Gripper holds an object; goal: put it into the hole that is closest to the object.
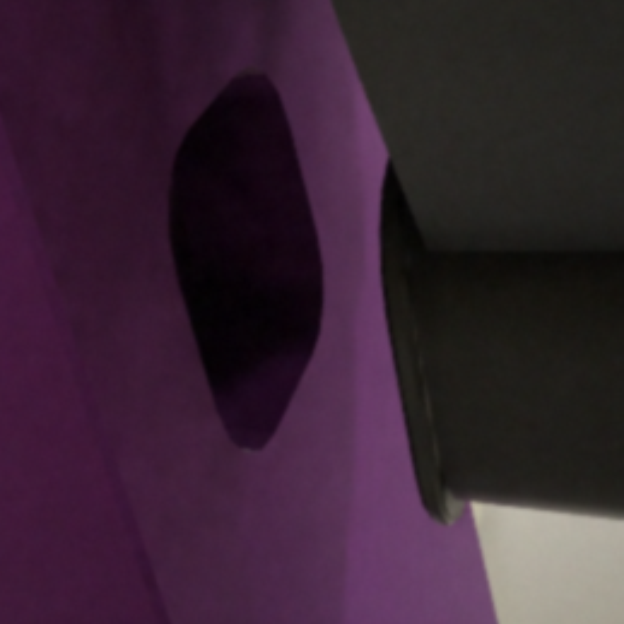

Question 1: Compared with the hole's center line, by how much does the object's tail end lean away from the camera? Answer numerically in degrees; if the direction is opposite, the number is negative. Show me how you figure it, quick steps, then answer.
If it were straight, the object would be seen about 76° from end-on
It's seen about 80° from end-on
Its tail end leans 80 - 76 = 4° farther from the camera, so its leading end points closer to the camera
Answer: 4
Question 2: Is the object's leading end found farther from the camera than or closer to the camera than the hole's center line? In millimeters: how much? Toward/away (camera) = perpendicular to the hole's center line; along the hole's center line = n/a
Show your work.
Leading end at (412,292), hole at (256,252)
Gap along the axis ≈ 12.2 mm
Pushed straight in, it lands at (245,290)
Its miss has a component of 12.6 px closer to the camera
Scale that way ≈ 4.84 px/mm
Offset = 12.6 / 4.84 = 2.6 mm
Answer: 2.6 mm closer
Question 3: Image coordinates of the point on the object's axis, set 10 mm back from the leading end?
(581,294)
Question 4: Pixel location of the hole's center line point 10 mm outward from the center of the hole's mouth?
(387,250)
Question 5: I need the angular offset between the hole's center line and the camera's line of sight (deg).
69
